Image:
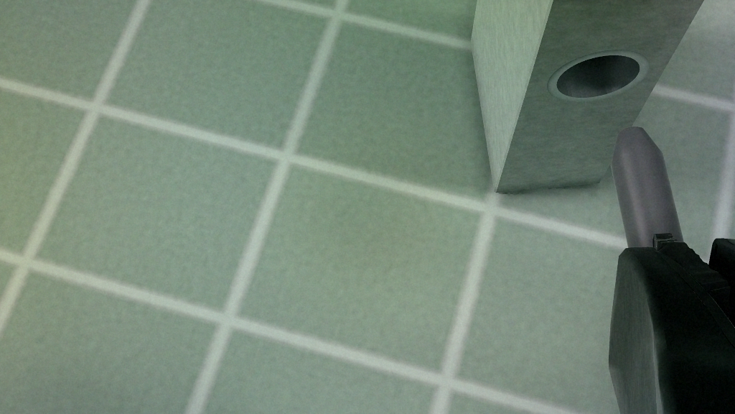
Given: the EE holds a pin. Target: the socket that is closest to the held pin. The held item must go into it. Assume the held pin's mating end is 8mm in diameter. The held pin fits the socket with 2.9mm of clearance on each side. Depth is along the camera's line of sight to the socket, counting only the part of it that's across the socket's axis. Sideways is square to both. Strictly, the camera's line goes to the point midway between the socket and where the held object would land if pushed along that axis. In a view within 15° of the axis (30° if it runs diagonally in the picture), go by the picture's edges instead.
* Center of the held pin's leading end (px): (630, 131)
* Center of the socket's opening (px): (597, 77)
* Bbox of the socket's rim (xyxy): [556, 55, 639, 97]
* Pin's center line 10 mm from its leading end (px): (643, 189)
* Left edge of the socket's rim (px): (557, 87)
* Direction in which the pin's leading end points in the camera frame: [-0.09, -0.93, 0.36]
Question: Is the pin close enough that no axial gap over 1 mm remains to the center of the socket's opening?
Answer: No
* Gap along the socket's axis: 12.6 mm
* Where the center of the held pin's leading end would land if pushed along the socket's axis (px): (614, 62)
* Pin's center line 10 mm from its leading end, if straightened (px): (643, 189)
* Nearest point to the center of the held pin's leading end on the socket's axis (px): (612, 144)
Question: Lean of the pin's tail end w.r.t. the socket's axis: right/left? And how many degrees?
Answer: 0°
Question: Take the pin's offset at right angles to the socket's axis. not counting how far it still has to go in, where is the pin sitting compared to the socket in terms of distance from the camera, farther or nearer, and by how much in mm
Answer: nearer, 3.5 mm
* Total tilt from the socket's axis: 1°
